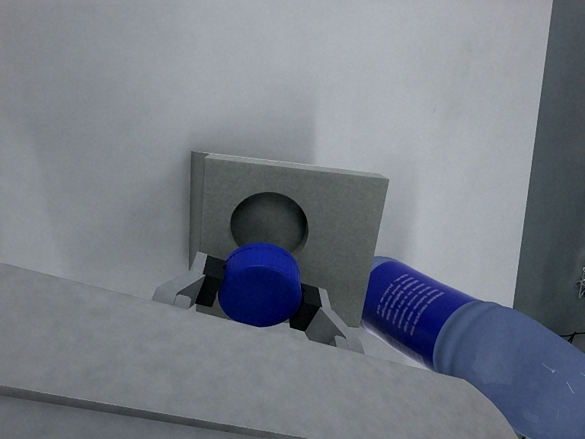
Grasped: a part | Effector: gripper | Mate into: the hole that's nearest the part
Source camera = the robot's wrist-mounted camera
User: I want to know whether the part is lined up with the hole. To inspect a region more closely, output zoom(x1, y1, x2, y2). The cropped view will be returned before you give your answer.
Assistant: zoom(140, 130, 380, 370)
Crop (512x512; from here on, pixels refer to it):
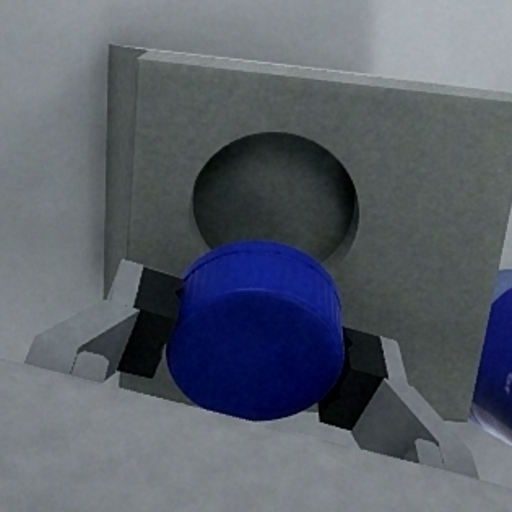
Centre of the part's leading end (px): x=256, y=309
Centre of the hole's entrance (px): x=274, y=215
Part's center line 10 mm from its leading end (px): x=255, y=337
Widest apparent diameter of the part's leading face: 167 px
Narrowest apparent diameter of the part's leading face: 131 px
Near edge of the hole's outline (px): x=274, y=131
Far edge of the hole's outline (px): x=273, y=294
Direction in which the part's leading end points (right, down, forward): [-0.06, -0.50, 0.86]
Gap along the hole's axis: 20.8 mm
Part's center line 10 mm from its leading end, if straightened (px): x=256, y=328
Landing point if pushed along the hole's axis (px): x=257, y=275
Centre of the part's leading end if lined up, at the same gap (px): x=275, y=243
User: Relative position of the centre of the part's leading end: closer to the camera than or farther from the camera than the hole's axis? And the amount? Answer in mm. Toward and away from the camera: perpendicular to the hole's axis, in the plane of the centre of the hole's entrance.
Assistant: 16.9 mm farther
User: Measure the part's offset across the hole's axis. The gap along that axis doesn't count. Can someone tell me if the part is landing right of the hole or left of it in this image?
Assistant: It's landing left of it.
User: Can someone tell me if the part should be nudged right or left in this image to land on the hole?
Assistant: It should be nudged right.
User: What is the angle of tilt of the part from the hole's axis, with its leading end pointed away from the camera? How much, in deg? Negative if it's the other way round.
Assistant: -13
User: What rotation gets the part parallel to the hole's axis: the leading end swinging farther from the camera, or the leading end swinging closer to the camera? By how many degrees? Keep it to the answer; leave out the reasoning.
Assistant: 13° farther
